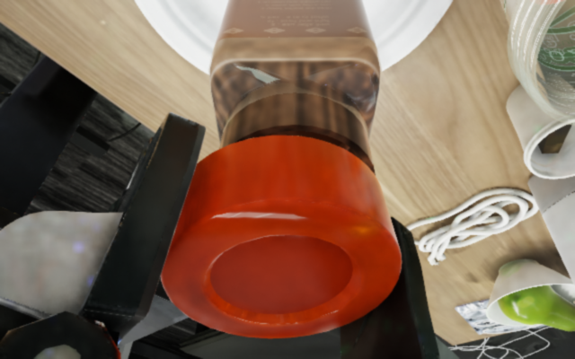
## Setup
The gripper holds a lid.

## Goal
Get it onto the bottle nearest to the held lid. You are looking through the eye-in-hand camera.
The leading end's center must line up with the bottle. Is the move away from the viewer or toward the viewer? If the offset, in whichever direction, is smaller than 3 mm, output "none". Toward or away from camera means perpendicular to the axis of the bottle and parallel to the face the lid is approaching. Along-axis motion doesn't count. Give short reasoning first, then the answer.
Leading end at [279, 219], bottle at [294, 188]
Gap along the axis ≈ 9.5 mm
Pushed straight on, it lands at [280, 186]
Its miss has a component of 1.3 px toward the viewer
Scale that way ≈ 2.9 px/mm
Offset = 1.3 / 2.9 = 0.4 mm
Answer: none

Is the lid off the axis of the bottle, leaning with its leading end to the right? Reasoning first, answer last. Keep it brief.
Leading end at [279, 219]
10 mm back along its center line: [281, 257]
If it were straight, that would be at [277, 260]
The difference has a component of 3.8 px to the right
At about 5.14 px/mm, that's 3.8 / 5.14 = 0.7 mm
Its tail end leans asin(0.7 / 10) = 4° that way, so its leading end points to the left
Answer: no

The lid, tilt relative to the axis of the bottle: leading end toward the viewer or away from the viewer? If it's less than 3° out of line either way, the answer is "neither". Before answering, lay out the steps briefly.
If it were straight, the lid would be seen about 53° from end-on
It's seen about 48° from end-on
Its tail end leans 53 - 48 = 5° toward the viewer, so its leading end points away from the viewer
Answer: away
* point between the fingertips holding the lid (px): [282, 191]
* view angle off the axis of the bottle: 48°
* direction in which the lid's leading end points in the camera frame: [-0.05, -0.67, 0.74]
